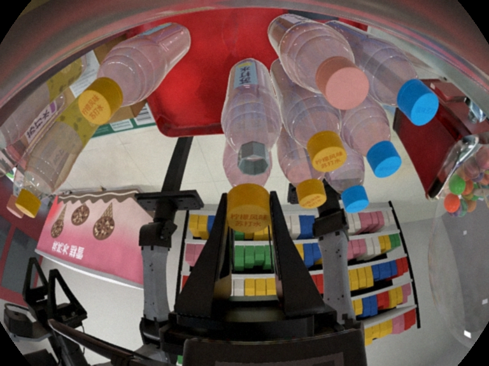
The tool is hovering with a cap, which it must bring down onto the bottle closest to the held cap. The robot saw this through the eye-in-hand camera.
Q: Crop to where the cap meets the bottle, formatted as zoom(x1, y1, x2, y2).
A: zoom(200, 120, 330, 250)
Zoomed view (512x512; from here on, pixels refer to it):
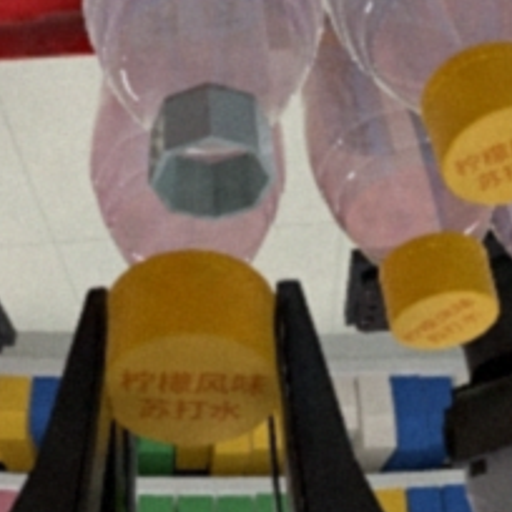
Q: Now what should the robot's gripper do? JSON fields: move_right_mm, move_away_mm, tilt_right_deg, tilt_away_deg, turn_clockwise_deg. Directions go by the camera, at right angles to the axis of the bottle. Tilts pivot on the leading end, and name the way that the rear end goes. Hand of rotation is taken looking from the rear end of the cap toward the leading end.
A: {"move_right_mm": 4.9, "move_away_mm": -2.2, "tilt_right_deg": 0, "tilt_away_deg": 13, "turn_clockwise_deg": 0}
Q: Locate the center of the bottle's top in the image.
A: (213, 181)
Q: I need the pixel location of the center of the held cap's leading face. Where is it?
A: (190, 315)
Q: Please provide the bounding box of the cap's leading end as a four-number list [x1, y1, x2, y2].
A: [103, 248, 277, 372]
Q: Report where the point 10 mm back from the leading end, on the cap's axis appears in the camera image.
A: (191, 356)
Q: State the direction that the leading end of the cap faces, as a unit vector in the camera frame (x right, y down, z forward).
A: [0.00, -0.65, 0.76]
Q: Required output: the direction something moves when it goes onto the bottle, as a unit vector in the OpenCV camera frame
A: [0.00, -0.80, 0.60]
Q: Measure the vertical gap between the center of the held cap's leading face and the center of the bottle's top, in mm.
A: 29.9 mm
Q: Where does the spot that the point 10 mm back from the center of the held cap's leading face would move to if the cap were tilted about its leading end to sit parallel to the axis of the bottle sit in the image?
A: (191, 364)
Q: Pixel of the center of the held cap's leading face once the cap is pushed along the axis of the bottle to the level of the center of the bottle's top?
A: (189, 189)
